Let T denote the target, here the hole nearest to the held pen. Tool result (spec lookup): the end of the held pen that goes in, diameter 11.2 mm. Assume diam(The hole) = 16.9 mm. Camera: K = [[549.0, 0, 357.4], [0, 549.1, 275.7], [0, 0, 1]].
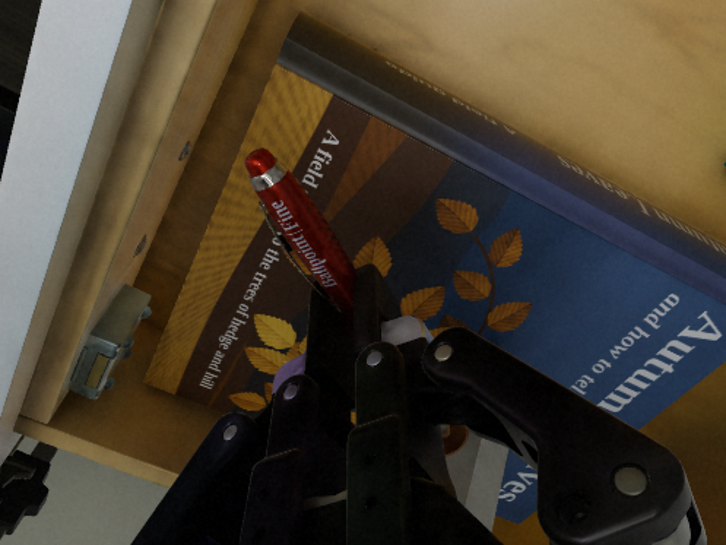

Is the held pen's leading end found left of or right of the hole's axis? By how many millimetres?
0 mm

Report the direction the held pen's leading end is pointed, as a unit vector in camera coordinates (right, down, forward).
[0.46, 0.70, 0.54]

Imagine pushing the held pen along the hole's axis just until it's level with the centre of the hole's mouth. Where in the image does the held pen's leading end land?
(449, 438)

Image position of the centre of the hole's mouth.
(446, 436)

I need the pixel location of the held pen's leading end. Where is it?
(445, 433)

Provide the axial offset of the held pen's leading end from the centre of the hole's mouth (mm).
3 mm

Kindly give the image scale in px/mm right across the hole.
2.5

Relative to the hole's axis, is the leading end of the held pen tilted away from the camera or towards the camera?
Away

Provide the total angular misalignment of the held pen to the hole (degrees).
4.7°
